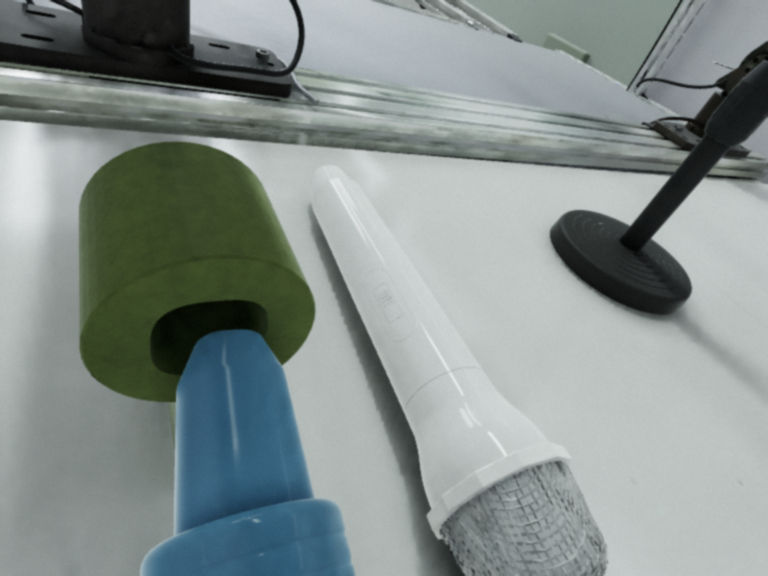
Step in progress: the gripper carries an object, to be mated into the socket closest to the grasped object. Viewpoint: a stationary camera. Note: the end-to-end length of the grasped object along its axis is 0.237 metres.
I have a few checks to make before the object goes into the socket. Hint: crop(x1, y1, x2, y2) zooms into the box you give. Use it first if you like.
crop(70, 196, 450, 576)
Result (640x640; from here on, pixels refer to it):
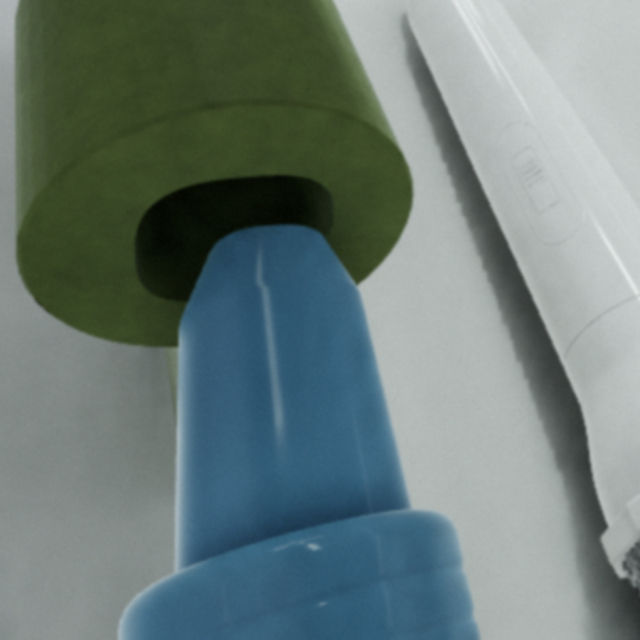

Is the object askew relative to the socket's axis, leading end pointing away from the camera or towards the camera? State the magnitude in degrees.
Towards, 8.4°

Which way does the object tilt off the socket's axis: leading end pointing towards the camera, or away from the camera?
Towards

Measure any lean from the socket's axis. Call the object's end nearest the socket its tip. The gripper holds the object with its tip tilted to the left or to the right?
The tip is tilted to the right.

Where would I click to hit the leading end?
(266, 256)

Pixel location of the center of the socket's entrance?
(239, 241)

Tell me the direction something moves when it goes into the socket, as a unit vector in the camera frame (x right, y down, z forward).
[-0.42, -0.70, 0.59]

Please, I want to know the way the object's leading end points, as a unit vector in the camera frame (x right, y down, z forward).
[-0.28, -0.81, 0.52]

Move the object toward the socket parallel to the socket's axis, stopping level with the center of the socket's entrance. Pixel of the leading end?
(260, 237)

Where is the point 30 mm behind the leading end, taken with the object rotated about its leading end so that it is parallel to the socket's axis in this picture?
(325, 481)

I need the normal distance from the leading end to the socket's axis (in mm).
3 mm
